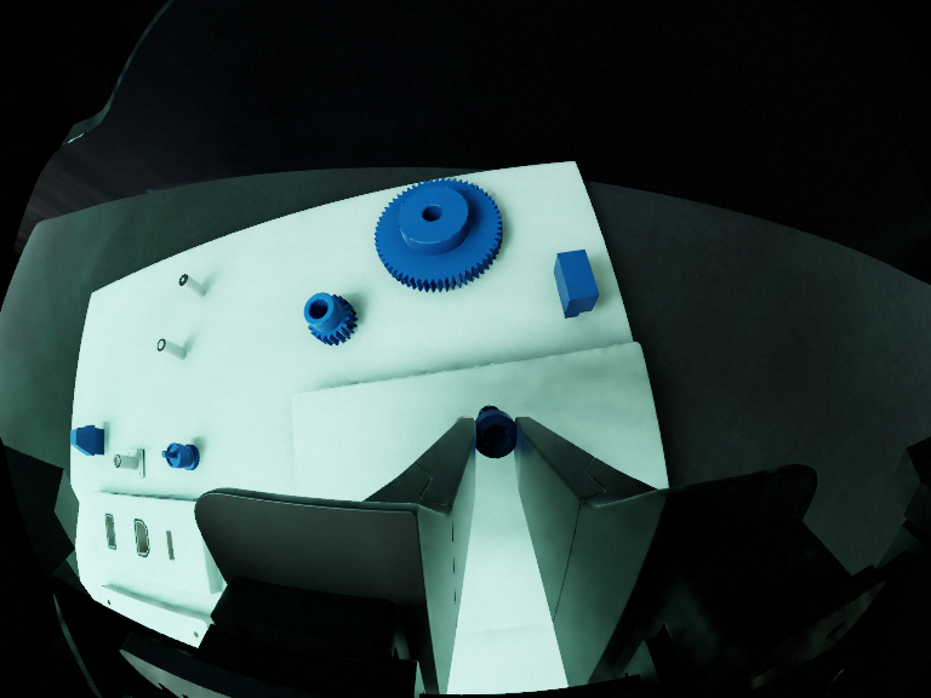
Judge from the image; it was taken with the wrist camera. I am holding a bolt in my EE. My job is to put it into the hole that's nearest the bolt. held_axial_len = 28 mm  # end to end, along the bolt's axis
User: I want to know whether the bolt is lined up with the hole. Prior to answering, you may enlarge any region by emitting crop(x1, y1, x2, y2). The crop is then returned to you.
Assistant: crop(430, 330, 560, 460)
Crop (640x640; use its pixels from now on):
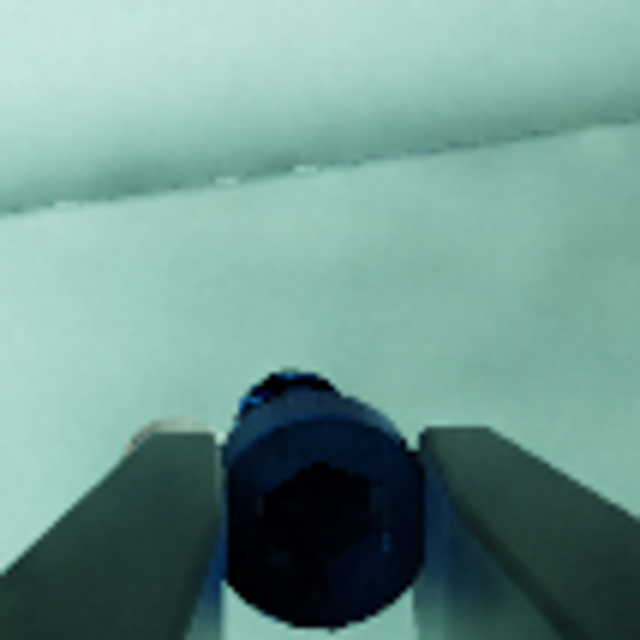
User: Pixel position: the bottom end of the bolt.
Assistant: (291, 425)
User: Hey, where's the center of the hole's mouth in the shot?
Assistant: (177, 473)
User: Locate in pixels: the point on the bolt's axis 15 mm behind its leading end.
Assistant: (306, 472)
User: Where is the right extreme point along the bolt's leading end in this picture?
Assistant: (350, 422)
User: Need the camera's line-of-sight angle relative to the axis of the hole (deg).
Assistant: 8.3
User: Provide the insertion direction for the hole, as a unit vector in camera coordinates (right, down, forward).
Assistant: [0.11, 0.29, 0.95]
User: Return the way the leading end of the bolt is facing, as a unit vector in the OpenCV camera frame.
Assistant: [0.00, -0.03, 1.00]
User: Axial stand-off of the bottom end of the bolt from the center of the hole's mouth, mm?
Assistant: Can't tell exactly from nearly end-on: about 2 to 18 mm. A look from the side would help.
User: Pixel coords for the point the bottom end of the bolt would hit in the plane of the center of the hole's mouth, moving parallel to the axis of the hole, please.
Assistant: (301, 447)
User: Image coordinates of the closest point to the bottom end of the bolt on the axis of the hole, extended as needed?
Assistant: (155, 453)
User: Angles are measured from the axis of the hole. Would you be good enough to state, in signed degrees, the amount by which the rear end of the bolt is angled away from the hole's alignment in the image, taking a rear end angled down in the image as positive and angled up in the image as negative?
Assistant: +18.6°
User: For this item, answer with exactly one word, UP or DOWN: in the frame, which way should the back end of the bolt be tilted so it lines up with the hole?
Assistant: UP
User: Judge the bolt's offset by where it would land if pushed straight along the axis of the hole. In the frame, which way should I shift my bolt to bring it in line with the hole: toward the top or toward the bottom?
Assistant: bottom
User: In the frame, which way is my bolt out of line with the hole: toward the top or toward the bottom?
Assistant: top
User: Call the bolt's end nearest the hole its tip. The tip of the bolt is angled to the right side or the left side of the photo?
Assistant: It is angled to the left side.
